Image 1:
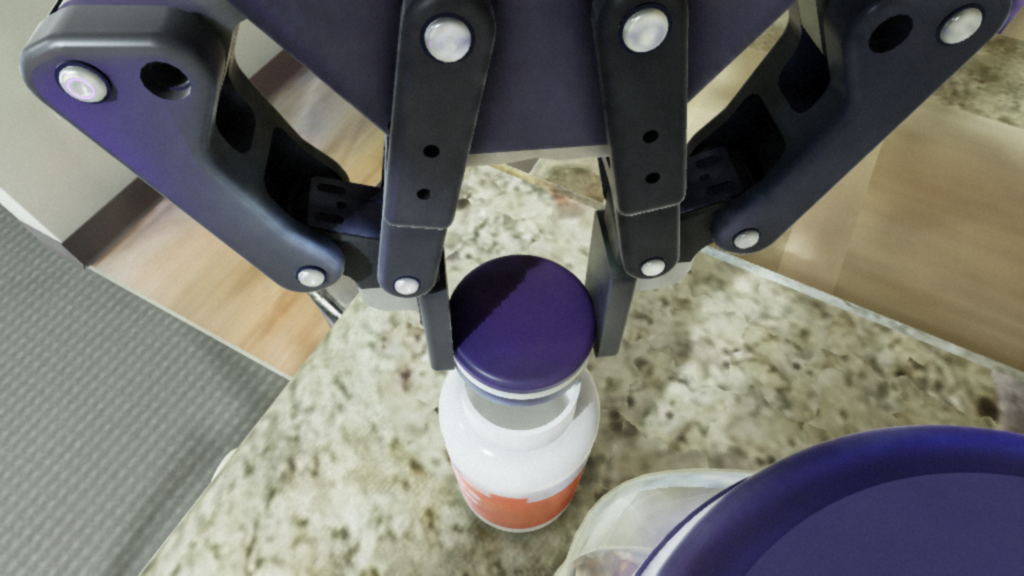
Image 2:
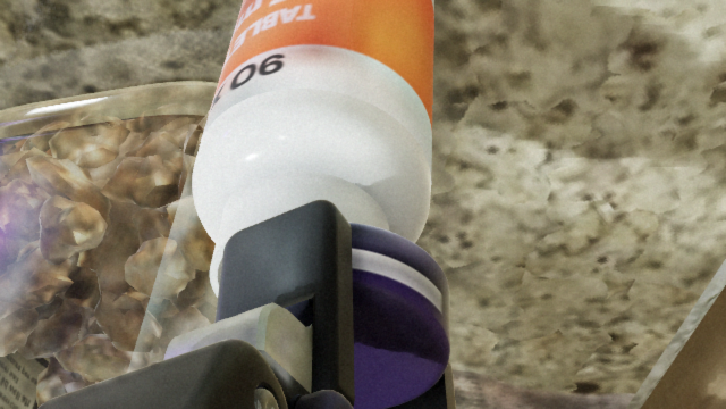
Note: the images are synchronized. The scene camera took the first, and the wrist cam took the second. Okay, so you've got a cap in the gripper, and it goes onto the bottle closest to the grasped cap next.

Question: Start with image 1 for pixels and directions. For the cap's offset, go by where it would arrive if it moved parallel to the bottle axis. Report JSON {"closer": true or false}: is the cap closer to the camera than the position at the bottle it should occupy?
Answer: {"closer": false}
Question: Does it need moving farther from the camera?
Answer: No.
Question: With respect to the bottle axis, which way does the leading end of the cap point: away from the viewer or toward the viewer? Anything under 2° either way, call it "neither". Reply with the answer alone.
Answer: neither
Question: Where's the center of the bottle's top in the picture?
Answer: (519, 376)
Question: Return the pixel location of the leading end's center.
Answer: (520, 339)
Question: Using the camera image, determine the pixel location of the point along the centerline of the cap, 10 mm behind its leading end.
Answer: (521, 323)
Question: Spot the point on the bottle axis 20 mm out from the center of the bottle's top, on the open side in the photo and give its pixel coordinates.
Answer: (520, 344)
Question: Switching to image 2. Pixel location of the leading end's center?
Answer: (342, 290)
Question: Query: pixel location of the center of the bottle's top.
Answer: (297, 285)
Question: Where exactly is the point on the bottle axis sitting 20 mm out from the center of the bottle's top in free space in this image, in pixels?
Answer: (283, 373)
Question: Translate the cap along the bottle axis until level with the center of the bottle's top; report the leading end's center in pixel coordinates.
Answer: (344, 276)
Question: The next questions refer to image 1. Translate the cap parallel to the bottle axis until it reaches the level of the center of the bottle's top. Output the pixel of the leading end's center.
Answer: (519, 344)
